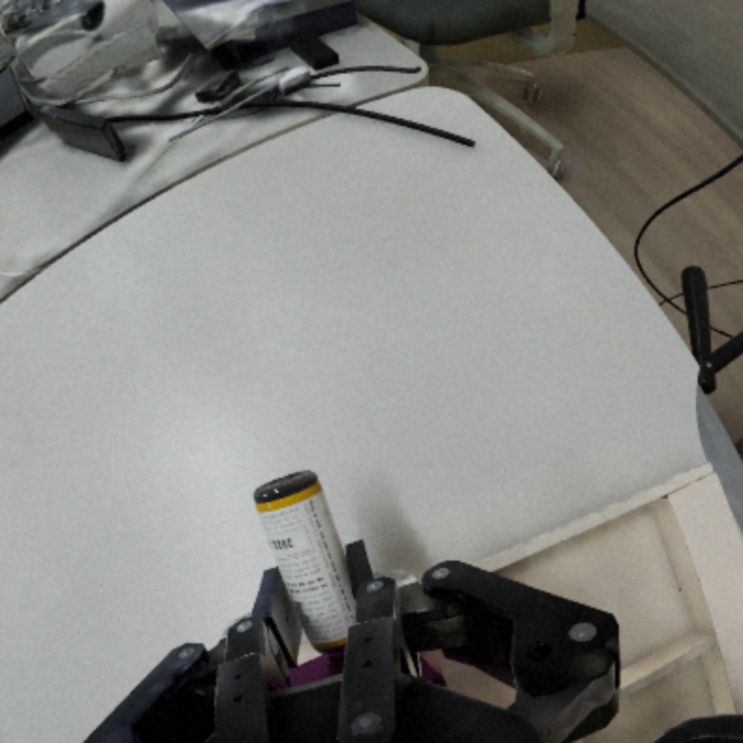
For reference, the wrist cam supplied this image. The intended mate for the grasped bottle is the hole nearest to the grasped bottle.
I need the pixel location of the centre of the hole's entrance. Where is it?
(356, 657)
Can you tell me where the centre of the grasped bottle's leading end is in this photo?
(348, 654)
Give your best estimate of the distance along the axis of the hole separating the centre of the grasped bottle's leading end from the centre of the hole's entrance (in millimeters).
5 mm
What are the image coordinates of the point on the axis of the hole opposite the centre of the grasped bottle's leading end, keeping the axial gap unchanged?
(351, 645)
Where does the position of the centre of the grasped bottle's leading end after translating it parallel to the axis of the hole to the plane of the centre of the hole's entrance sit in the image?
(353, 665)
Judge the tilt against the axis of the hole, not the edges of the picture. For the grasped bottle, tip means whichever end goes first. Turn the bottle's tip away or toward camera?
toward
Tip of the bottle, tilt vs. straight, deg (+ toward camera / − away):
-7°
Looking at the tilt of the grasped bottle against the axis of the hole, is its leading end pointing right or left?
Left
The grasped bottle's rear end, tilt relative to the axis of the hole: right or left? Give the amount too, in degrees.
Right, 2 degrees
